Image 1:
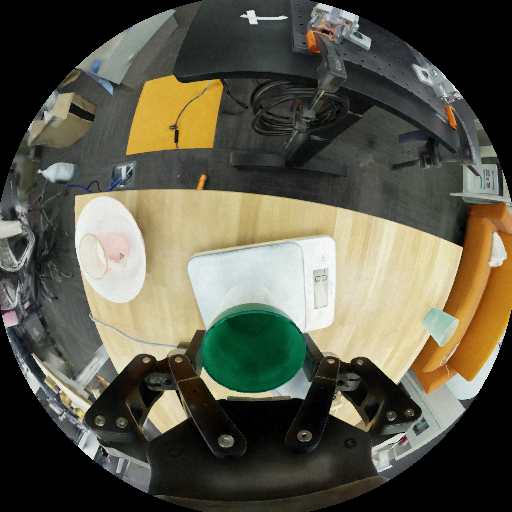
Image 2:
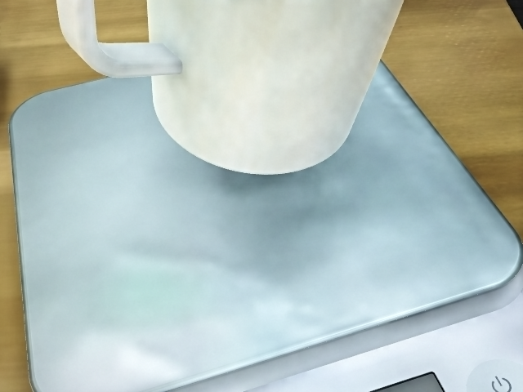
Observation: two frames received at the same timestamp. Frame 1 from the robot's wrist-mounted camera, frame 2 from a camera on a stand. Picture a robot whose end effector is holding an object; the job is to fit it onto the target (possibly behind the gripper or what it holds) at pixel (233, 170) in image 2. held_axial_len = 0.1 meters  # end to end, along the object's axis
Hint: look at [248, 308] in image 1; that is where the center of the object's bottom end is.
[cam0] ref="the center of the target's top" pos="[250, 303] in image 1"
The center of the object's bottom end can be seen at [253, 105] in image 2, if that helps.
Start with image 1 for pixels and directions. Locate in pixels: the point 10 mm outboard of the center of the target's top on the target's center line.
[250, 307]

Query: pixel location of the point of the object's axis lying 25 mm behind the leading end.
[249, 316]

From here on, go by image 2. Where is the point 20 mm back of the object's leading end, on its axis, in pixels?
[261, 54]

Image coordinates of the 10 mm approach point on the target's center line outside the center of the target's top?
[231, 149]

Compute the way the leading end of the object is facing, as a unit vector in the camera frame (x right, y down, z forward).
[-0.14, 0.66, 0.74]

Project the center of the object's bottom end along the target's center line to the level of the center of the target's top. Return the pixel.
[258, 164]

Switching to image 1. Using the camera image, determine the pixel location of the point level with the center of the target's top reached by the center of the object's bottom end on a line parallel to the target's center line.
[249, 297]

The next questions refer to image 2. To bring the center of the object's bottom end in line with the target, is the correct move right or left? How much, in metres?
0.009 m left

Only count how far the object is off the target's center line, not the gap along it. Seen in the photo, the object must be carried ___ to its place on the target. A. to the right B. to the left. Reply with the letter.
B

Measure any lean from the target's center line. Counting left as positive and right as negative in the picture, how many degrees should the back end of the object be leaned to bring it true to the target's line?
11.4°

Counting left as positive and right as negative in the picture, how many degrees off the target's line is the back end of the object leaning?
-11.4°

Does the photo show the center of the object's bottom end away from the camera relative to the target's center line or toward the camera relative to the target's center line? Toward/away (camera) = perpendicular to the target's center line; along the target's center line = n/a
away

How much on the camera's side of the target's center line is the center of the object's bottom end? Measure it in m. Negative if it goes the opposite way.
-0.002

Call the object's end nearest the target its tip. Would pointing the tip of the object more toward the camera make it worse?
No

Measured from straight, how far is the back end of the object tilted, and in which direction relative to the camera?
3.3°, toward the camera

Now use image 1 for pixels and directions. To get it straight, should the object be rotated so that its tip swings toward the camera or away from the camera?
Toward the camera

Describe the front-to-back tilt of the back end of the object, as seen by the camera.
Leaning toward the camera
